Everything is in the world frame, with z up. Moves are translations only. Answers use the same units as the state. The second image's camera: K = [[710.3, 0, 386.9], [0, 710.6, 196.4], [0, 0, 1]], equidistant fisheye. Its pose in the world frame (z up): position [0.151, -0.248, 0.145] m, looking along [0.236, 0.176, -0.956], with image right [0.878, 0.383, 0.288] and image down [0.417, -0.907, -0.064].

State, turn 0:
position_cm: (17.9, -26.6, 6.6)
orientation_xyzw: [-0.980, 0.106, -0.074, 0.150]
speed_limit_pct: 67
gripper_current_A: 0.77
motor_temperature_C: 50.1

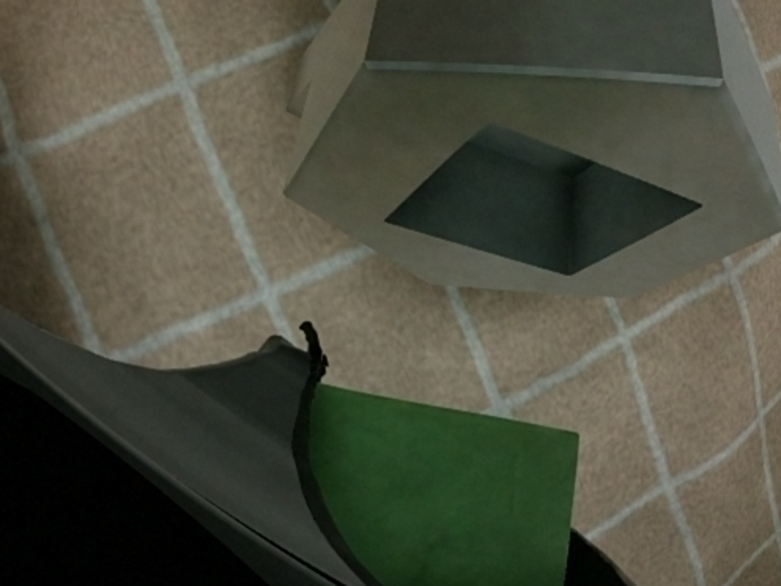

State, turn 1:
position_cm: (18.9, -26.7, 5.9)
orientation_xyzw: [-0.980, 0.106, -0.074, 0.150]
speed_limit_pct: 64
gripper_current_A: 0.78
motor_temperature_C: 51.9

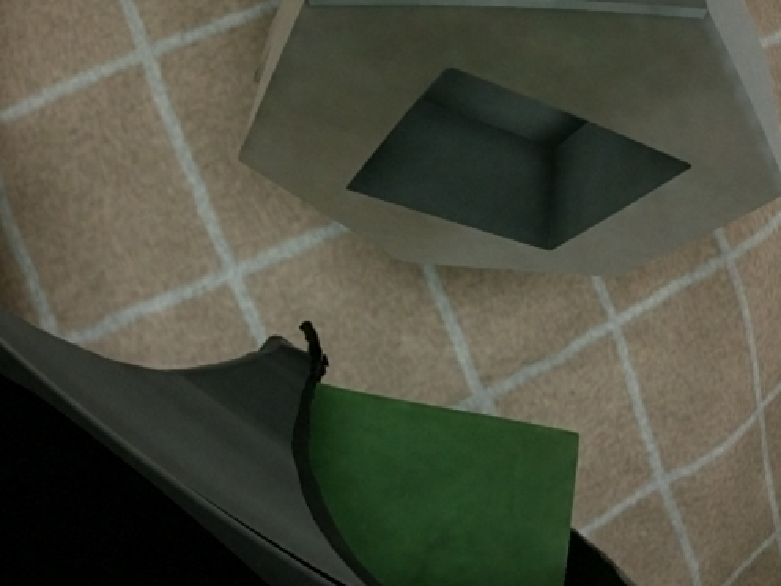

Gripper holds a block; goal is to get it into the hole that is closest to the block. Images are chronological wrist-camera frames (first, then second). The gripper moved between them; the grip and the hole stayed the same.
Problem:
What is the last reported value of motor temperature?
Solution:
51.9 C

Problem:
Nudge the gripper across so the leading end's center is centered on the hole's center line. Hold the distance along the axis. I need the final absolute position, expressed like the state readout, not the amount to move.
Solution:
(19.7, -26.3, 6.8)
